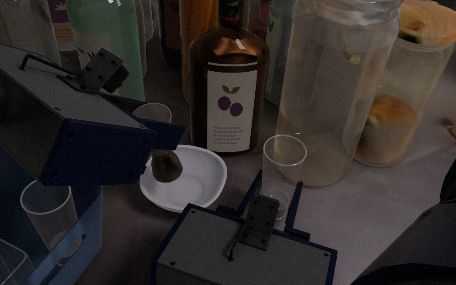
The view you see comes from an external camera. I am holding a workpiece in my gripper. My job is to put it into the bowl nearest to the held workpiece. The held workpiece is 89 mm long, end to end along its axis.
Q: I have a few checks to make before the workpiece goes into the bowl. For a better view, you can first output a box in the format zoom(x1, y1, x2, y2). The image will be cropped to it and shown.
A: zoom(60, 70, 270, 280)
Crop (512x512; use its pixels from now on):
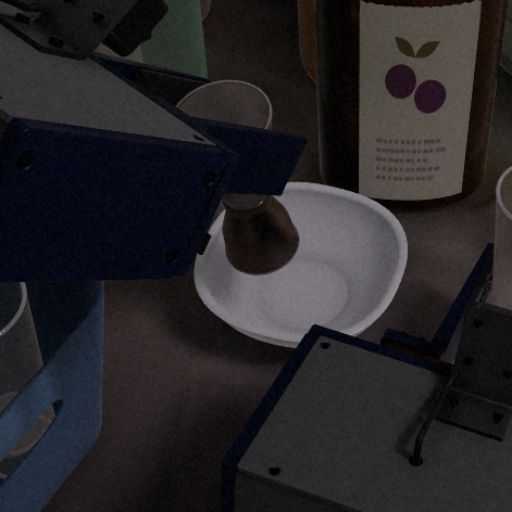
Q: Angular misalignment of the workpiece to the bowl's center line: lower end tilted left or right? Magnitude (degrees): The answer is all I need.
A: Right, 8°
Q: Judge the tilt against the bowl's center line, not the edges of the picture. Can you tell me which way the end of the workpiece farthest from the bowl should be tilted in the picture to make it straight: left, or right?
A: Right
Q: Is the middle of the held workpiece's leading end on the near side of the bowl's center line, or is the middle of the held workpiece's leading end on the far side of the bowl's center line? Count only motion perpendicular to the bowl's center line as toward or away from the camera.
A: Near side
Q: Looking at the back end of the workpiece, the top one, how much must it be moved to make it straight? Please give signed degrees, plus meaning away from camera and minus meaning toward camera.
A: +6°
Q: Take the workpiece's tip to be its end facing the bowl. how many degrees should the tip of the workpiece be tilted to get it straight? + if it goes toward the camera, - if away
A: +6°
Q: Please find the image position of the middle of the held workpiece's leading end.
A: (262, 244)
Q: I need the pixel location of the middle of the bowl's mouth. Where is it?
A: (302, 255)
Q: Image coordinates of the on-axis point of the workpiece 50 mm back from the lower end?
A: (240, 179)
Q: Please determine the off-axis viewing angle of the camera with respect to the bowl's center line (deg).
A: 41°
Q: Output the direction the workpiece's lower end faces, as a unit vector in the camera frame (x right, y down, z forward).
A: [0.08, 0.61, 0.79]
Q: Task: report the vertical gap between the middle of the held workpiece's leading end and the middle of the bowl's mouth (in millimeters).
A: 24.2 mm
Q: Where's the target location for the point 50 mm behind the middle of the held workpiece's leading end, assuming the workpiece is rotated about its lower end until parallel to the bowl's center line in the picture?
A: (255, 168)
